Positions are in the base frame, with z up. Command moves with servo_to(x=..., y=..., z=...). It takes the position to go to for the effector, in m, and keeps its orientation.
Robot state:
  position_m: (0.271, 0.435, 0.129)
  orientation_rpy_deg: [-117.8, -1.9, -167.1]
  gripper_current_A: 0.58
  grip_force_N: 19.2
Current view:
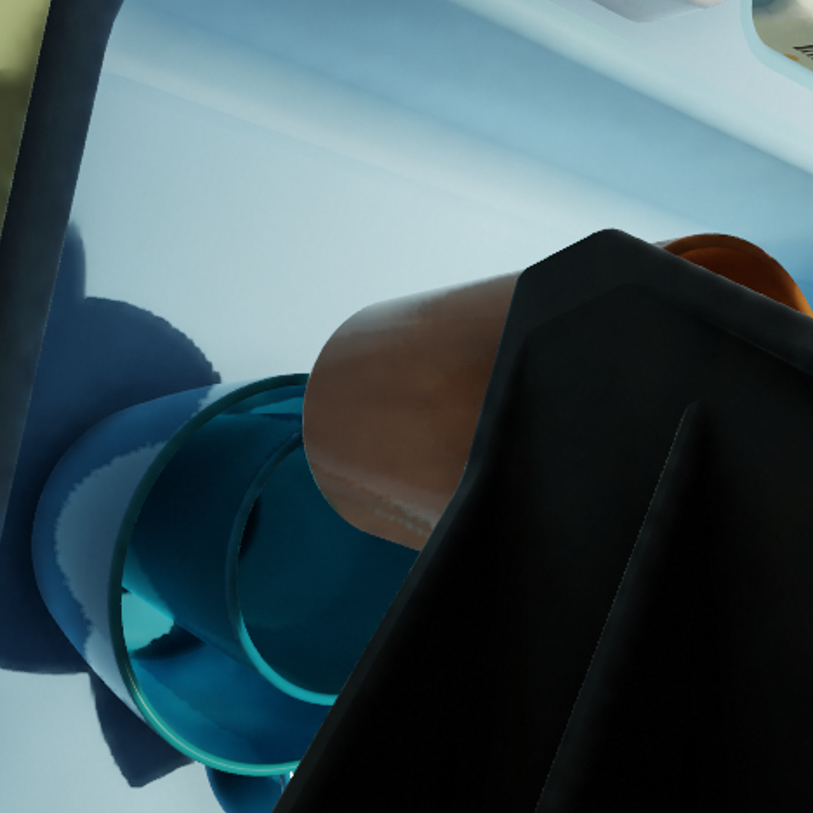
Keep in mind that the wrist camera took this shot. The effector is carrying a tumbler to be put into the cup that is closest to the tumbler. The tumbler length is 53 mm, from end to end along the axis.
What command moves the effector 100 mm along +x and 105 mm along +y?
servo_to(x=0.371, y=0.540, z=0.129)
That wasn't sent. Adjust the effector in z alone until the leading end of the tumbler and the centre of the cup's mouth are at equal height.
servo_to(x=0.271, y=0.435, z=0.113)
